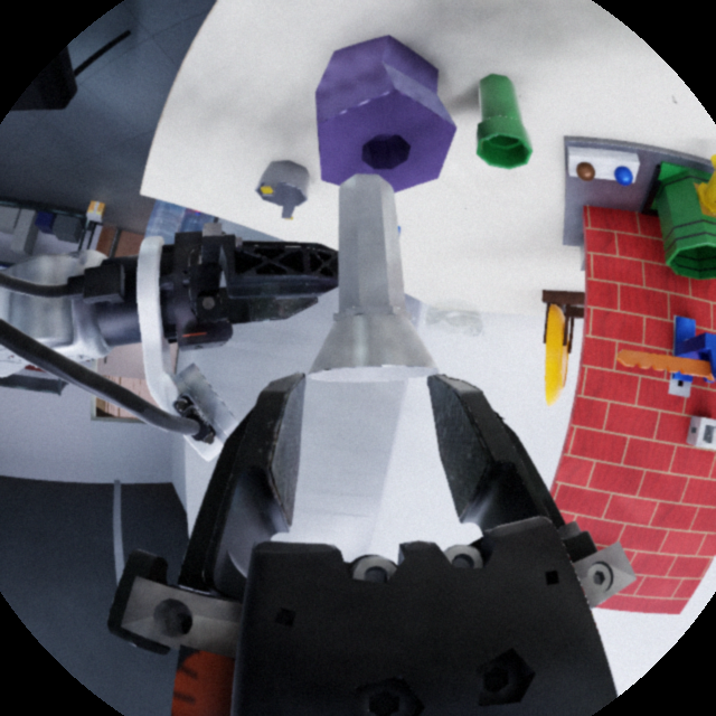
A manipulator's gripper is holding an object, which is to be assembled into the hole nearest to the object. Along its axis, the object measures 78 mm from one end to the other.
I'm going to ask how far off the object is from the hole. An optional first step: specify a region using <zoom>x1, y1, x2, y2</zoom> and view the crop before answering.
<zoom>140, 80, 460, 400</zoom>
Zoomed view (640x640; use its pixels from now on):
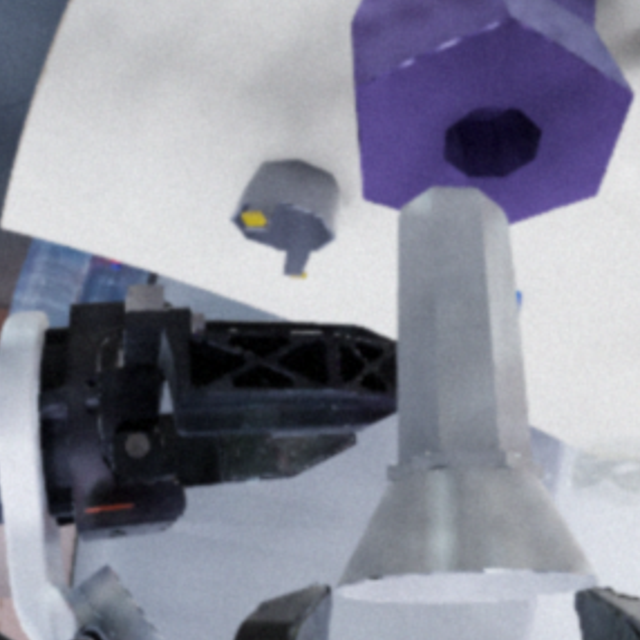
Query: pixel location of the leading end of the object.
[451, 219]
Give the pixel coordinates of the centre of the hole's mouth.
[492, 144]
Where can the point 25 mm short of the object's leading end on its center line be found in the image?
[456, 313]
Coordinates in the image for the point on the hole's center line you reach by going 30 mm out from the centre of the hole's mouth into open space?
[515, 228]
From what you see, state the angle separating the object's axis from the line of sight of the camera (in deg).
48
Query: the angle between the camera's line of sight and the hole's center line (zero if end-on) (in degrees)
41
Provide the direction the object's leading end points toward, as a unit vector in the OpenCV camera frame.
[-0.03, -0.99, 0.17]
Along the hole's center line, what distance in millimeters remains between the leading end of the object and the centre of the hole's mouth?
28 mm
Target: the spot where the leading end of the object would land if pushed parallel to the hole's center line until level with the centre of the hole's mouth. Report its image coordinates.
[436, 141]
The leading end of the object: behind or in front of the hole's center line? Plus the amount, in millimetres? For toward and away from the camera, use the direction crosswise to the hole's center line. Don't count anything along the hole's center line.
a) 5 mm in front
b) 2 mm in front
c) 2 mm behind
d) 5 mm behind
a
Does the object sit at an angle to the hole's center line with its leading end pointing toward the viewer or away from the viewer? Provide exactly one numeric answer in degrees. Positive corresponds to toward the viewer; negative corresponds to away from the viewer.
0
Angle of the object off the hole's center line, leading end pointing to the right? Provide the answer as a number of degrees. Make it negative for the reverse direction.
5
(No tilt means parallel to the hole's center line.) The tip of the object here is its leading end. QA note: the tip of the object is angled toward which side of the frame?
Right
